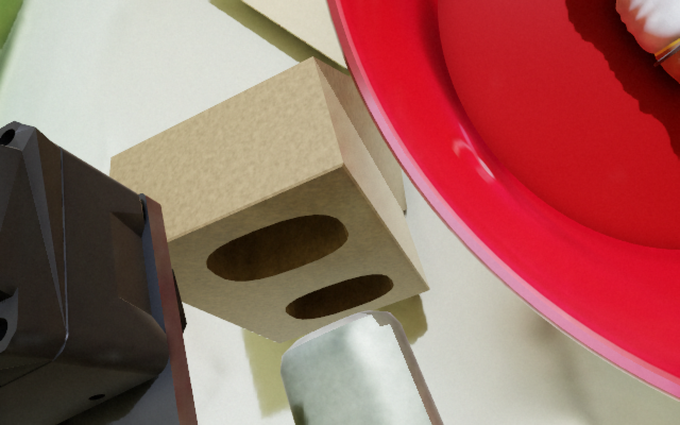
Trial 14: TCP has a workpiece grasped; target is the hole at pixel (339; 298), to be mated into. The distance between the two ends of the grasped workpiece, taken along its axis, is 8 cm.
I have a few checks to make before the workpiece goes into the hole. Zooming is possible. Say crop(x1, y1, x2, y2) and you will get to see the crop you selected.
crop(160, 145, 440, 425)
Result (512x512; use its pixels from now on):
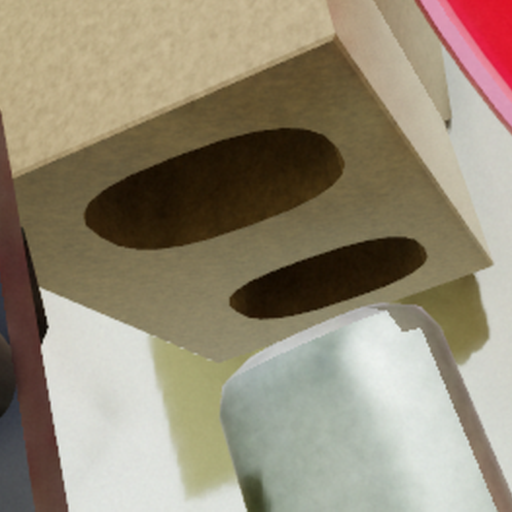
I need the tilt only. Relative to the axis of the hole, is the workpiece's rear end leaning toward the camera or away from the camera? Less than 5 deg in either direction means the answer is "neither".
Away
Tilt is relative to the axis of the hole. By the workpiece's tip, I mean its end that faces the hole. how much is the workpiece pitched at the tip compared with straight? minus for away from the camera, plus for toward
+8°
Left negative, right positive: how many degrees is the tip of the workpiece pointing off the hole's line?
-8°
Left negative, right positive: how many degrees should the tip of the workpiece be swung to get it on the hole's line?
8°
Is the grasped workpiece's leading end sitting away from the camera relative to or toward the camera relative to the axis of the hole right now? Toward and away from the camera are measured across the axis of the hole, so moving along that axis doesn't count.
Toward
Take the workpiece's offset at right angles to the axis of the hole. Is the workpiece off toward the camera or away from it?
toward
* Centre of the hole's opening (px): (328, 280)
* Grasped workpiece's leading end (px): (318, 335)
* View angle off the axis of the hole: 68 deg
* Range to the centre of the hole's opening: 19.3 cm
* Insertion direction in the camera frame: [-0.21, -0.82, 0.54]
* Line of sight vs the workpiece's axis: 79 deg
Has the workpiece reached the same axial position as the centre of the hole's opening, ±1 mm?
No
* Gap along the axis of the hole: 18.8 mm
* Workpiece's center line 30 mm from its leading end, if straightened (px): (352, 495)
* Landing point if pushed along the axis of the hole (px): (299, 249)
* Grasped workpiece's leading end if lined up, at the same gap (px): (346, 359)
